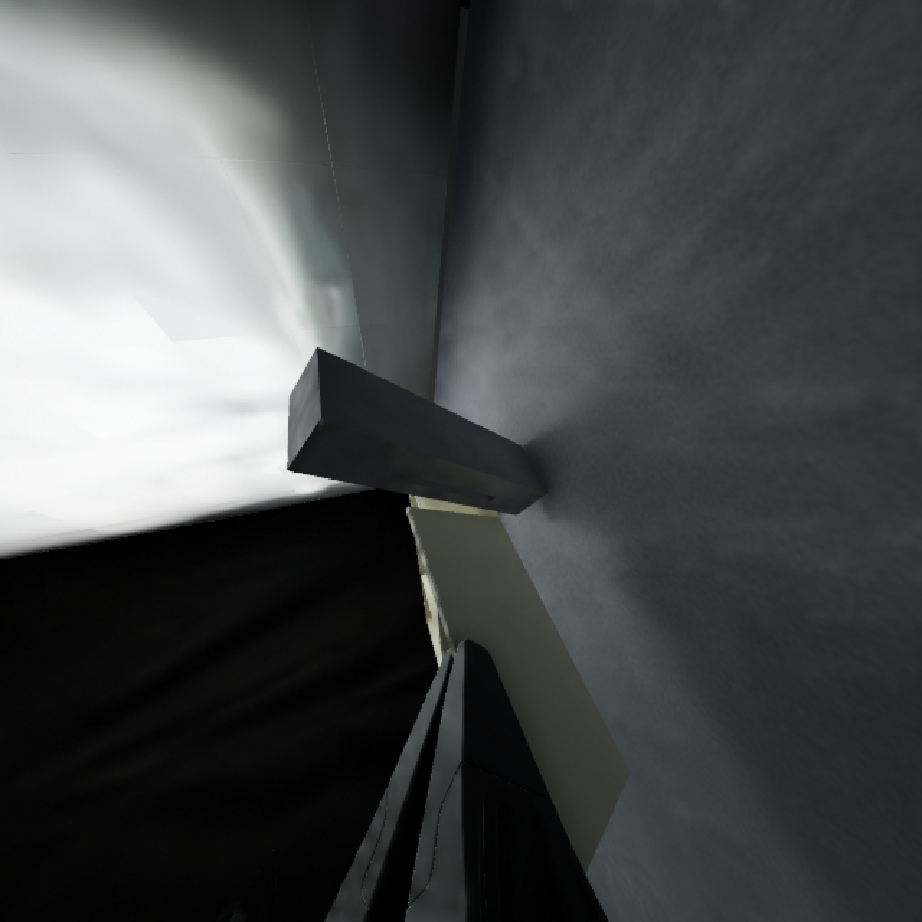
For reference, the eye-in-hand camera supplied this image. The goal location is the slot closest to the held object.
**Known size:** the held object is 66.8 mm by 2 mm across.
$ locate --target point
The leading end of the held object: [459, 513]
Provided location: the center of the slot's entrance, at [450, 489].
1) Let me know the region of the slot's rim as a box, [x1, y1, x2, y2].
[388, 471, 495, 501]

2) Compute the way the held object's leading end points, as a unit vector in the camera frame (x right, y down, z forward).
[-0.37, -0.75, 0.55]

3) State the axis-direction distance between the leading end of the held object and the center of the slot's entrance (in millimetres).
11.5 mm

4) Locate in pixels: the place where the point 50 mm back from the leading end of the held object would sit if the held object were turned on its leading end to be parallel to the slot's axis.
[497, 620]

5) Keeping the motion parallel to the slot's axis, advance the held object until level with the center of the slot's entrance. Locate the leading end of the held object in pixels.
[452, 494]

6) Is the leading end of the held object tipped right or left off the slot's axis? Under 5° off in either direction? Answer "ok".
ok

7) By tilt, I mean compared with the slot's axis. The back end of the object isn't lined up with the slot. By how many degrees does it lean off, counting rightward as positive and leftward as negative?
+4°

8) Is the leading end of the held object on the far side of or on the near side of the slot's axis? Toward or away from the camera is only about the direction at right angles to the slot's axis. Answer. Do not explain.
far side

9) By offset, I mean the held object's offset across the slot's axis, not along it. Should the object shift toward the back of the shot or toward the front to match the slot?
Toward the front

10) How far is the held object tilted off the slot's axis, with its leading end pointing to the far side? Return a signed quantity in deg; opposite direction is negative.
-1

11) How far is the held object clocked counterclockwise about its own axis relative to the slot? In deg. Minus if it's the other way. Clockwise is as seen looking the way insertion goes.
-1
